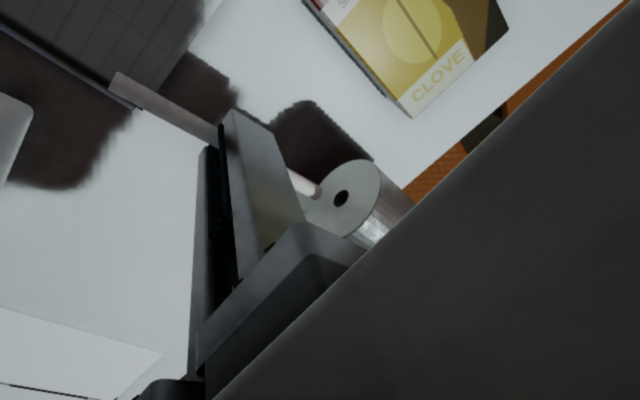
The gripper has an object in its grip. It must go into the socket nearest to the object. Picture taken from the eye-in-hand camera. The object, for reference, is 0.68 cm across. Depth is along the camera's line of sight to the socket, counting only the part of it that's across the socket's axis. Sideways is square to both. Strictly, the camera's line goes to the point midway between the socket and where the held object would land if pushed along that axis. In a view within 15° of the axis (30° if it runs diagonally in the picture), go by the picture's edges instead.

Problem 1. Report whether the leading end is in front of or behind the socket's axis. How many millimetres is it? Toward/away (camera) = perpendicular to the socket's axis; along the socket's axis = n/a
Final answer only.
behind, 9 mm

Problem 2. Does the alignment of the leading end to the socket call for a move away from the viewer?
no

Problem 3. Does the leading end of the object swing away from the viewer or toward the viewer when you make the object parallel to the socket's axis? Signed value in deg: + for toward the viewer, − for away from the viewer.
-1
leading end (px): (318, 193)
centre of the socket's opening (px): (340, 198)
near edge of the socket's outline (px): (345, 201)
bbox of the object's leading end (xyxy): [313, 187, 323, 200]
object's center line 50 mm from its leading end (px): (220, 140)
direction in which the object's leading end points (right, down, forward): [0.73, 0.39, 0.55]
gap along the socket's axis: 5 mm
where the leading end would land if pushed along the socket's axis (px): (325, 199)
